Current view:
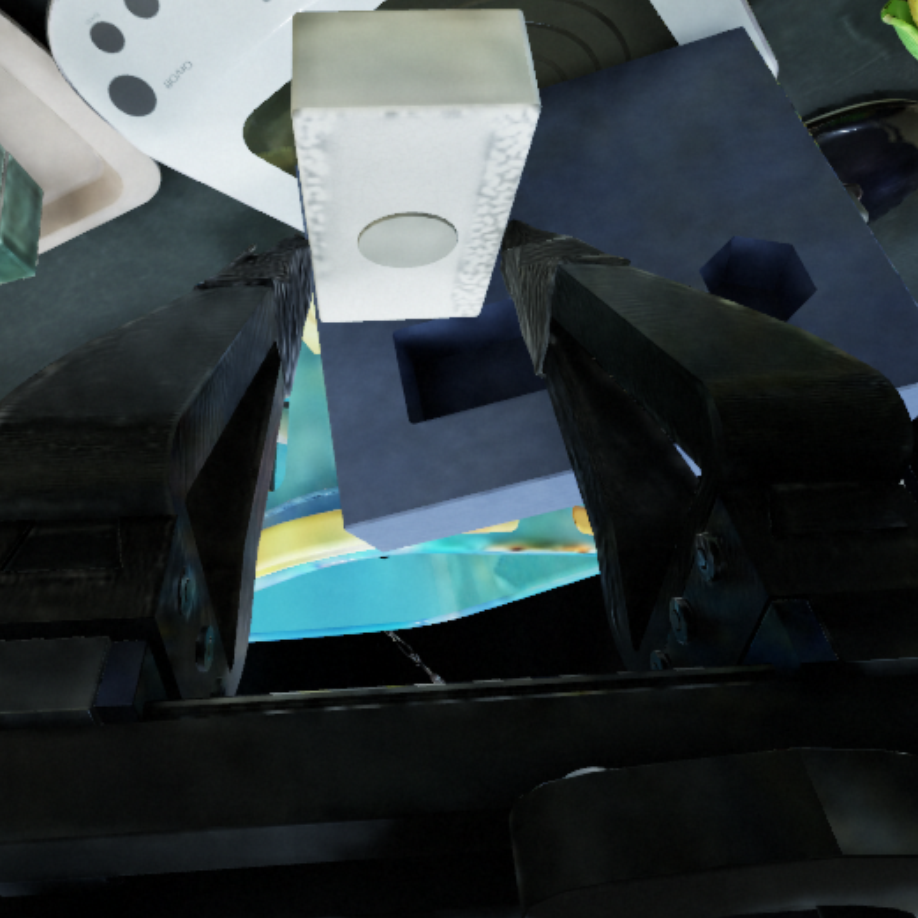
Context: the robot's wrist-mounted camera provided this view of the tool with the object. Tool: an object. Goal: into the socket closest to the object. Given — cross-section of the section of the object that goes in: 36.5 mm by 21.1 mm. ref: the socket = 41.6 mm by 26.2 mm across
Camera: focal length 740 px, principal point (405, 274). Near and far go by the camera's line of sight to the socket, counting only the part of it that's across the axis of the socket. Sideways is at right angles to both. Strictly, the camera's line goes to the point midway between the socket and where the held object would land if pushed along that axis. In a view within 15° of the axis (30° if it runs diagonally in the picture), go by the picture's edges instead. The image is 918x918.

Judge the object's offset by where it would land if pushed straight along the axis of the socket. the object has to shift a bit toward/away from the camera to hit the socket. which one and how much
toward, 15 mm

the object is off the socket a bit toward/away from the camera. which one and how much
away, 15 mm

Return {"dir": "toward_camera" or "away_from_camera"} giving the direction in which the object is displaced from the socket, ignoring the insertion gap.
{"dir": "away_from_camera"}

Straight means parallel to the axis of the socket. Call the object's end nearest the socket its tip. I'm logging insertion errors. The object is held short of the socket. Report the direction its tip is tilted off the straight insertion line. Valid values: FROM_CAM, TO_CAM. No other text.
FROM_CAM

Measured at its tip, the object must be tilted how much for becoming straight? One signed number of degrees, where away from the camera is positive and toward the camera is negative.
-6°

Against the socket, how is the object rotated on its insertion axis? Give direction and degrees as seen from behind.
Clockwise 7°

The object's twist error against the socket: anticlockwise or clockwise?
The twist error is clockwise.

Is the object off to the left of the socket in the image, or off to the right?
It's off to the left.

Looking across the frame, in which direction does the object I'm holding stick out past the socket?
To the left.

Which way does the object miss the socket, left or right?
left

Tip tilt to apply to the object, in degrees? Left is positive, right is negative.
-15°

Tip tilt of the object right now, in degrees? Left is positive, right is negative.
+15°

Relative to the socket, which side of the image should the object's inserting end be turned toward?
Right
